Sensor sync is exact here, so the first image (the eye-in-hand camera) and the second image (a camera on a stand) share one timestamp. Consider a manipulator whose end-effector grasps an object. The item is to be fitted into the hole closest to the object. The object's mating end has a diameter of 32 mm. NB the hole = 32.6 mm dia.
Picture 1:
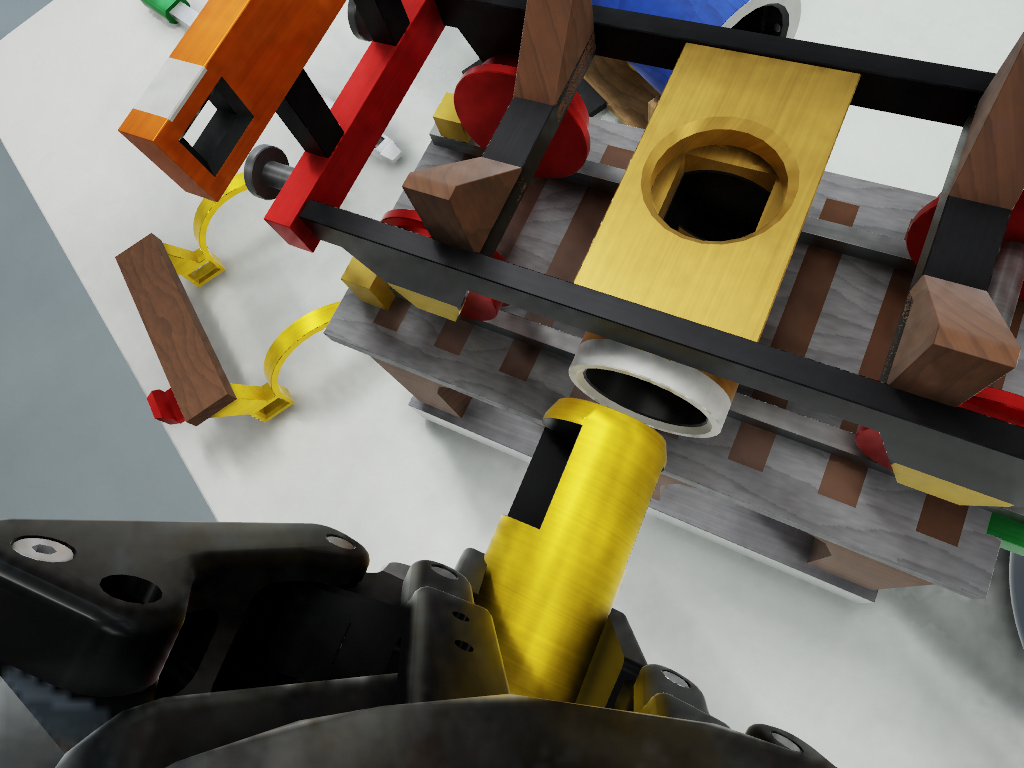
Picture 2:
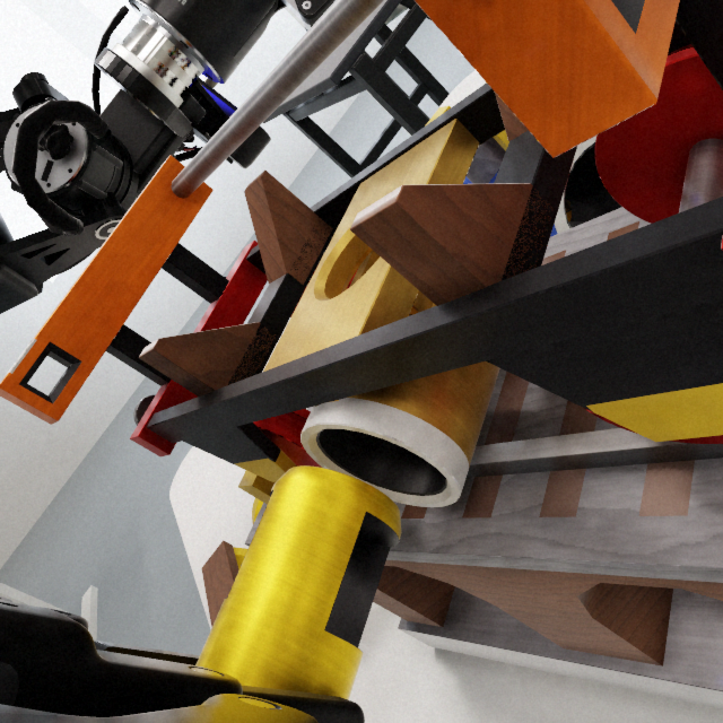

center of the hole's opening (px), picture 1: (641, 401)
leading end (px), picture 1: (611, 422)
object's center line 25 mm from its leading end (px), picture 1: (573, 515)
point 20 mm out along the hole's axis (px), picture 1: (611, 473)
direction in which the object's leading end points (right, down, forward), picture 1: [0.40, -0.89, 0.21]
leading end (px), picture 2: (343, 493)
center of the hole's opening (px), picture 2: (377, 467)
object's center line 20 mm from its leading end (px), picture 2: (312, 575)
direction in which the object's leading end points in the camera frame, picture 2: [0.33, -0.81, 0.48]
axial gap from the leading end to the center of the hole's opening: 8.7 mm
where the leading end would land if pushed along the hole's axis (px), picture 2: (355, 461)
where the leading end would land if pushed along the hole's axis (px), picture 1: (624, 391)

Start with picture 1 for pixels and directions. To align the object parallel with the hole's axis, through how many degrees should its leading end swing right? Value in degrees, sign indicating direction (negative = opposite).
1

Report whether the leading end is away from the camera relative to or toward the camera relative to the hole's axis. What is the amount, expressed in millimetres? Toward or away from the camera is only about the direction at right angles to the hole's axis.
toward, 3.0 mm

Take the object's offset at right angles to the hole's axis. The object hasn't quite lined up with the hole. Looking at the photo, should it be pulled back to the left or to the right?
It should be pulled back to the right.

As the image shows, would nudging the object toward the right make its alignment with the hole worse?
No
